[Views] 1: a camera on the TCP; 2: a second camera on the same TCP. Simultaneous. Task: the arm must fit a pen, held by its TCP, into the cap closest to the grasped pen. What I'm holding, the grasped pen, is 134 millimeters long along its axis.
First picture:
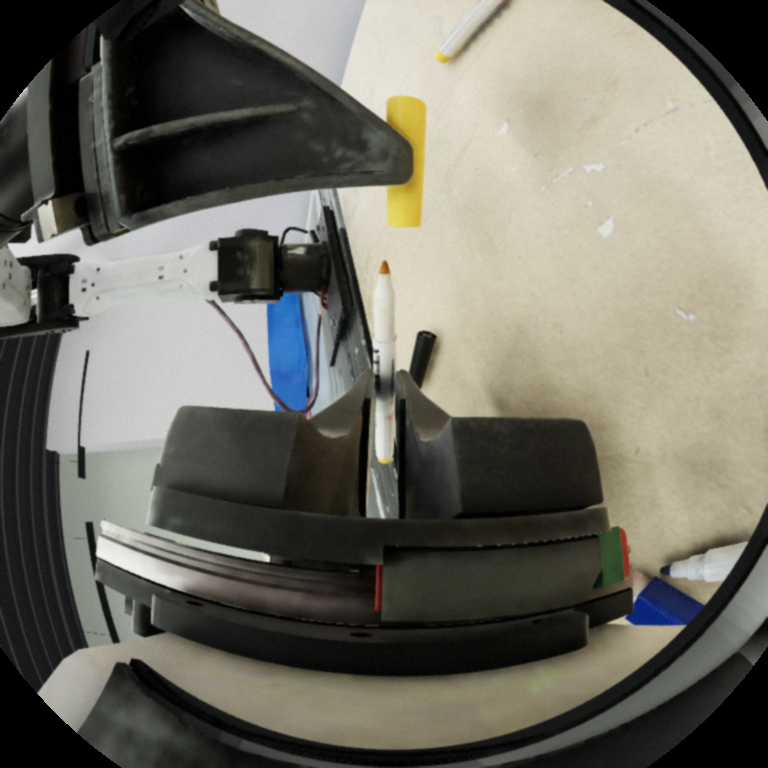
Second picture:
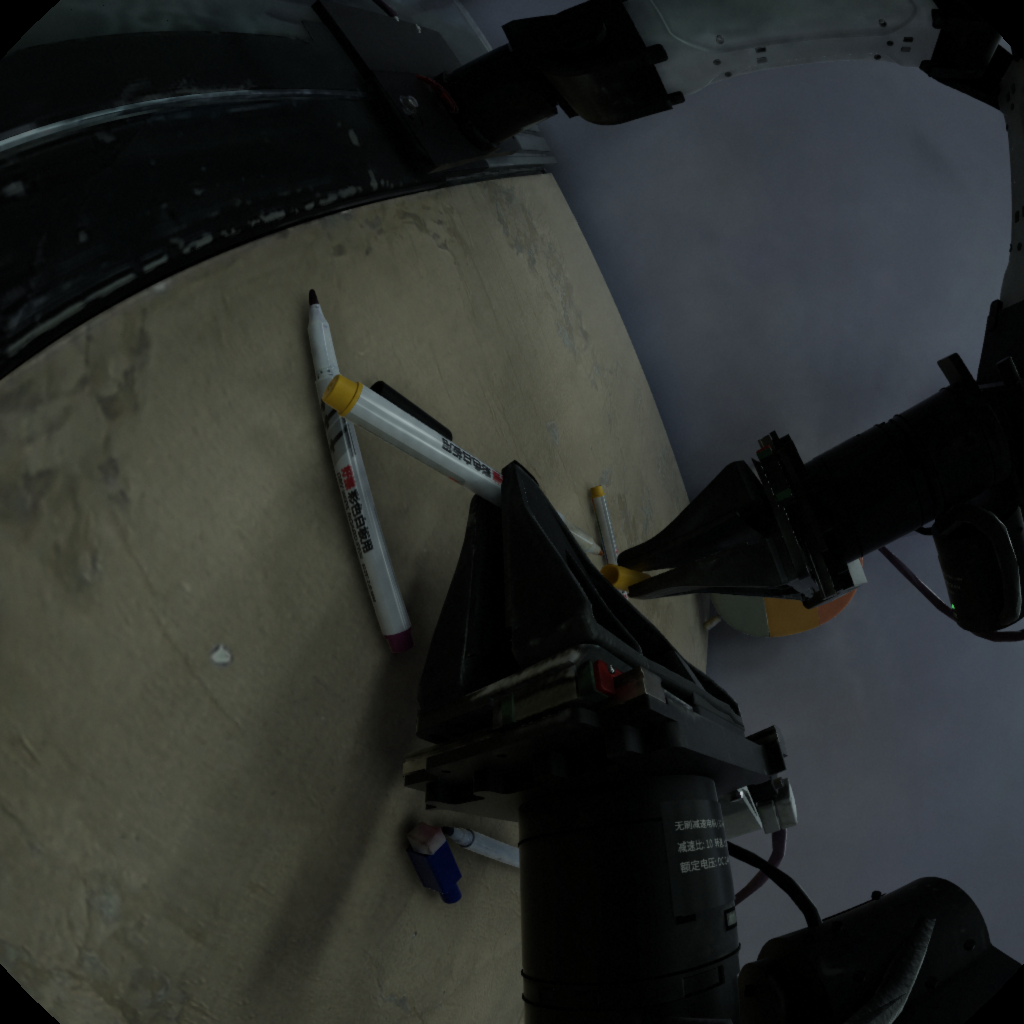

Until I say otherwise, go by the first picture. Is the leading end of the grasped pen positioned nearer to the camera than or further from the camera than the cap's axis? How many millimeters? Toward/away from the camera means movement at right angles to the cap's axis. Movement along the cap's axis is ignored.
5.3 mm further
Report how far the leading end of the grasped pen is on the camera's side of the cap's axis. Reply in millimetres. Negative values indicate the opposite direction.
-5.3
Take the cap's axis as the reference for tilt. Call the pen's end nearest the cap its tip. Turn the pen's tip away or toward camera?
away
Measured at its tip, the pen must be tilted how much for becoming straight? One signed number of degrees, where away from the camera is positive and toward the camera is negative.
+12°
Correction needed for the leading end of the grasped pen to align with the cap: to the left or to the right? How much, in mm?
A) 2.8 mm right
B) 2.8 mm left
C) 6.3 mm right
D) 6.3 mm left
C
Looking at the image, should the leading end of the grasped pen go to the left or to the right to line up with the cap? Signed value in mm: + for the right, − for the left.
6.3
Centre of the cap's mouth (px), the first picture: (404, 225)
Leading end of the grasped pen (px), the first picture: (384, 260)
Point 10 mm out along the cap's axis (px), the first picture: (403, 254)
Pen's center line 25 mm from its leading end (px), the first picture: (384, 318)
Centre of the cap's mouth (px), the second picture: (609, 575)
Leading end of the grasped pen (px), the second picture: (602, 554)
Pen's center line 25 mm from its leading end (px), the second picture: (568, 533)
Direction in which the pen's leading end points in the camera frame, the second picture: [0.67, 0.40, 0.62]
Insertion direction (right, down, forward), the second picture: [0.63, 0.23, 0.74]
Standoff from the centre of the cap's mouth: 13.3 mm
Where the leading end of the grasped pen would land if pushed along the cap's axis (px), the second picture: (615, 558)
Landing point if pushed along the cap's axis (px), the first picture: (384, 222)
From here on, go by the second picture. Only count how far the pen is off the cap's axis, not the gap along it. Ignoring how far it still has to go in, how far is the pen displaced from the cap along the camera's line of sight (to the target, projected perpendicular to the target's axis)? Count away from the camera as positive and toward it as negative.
-0.9 mm
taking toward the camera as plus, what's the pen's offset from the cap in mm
+0.9 mm
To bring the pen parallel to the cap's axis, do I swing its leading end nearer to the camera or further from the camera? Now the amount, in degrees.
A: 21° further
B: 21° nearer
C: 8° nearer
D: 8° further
D
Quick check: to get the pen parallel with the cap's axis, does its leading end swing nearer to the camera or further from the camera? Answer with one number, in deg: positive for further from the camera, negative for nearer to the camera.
8
